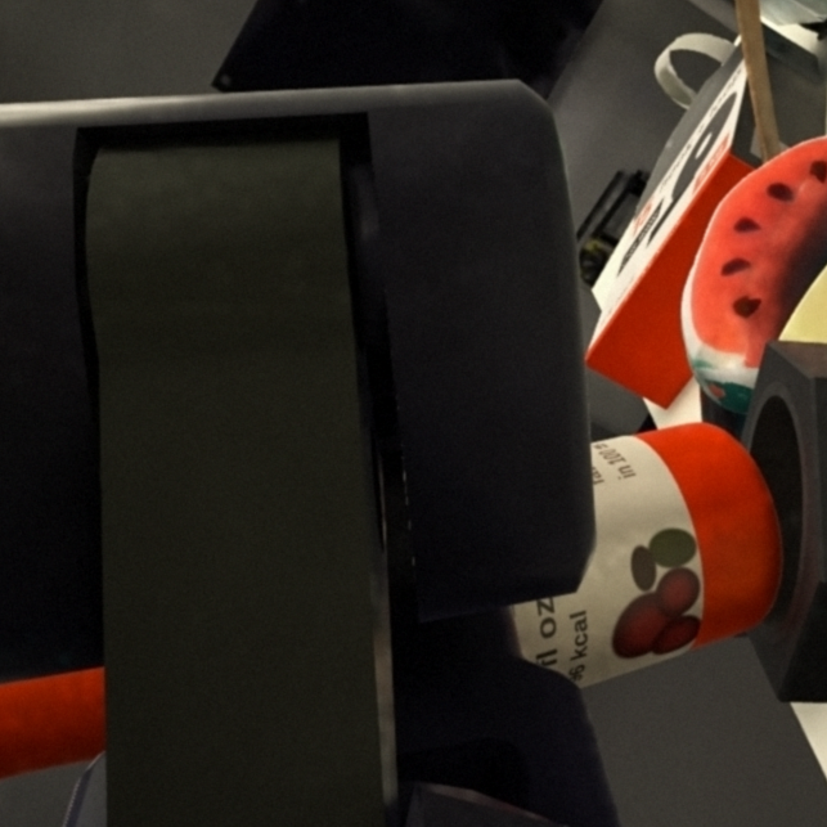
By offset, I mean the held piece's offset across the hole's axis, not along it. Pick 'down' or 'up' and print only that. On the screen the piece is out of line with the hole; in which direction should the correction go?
up
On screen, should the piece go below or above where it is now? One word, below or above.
above
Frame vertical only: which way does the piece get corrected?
Toward the top
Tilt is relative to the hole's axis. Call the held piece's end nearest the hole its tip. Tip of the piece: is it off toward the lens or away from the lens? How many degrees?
Away from the lens, 18°
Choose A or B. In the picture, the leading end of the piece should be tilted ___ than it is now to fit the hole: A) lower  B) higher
A
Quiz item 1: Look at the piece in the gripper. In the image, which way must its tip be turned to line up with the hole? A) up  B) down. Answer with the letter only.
B
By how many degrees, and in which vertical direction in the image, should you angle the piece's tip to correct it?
15° down
